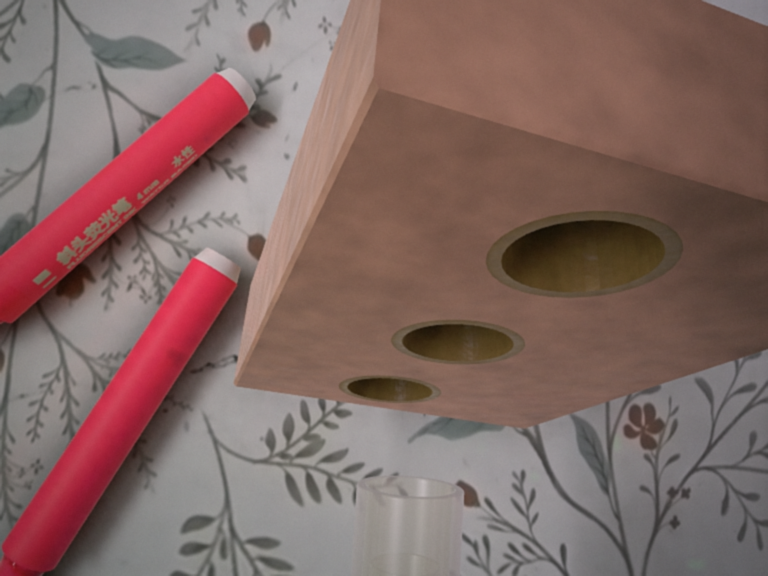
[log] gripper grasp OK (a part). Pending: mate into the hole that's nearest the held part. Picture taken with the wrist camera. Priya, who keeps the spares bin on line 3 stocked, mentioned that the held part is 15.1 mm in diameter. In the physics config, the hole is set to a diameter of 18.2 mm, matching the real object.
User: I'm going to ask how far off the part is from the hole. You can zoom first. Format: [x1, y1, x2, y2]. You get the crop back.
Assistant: [150, 156, 570, 576]
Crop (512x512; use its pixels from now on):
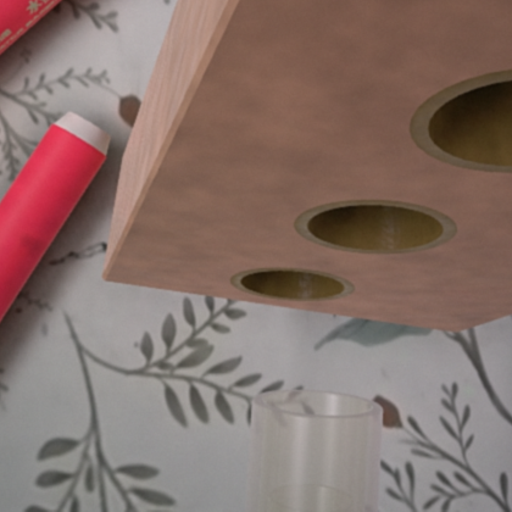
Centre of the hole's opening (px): [374, 229]
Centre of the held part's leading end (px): [317, 402]
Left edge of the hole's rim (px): [307, 226]
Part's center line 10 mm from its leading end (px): [312, 492]
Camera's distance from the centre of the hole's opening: 10.2 cm
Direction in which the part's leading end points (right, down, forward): [0.06, -0.99, 0.11]
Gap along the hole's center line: 24 mm
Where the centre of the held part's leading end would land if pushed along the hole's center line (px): [326, 212]
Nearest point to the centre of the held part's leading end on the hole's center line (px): [371, 411]
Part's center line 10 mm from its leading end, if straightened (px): [312, 496]

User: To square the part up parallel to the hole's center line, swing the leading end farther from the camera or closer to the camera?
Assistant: Farther

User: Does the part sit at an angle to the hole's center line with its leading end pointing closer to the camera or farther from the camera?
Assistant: Closer

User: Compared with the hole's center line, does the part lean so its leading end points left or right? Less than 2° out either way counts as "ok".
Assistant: ok

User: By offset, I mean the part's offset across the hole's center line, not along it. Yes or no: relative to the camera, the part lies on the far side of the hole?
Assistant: No

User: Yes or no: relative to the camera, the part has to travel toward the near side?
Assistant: No
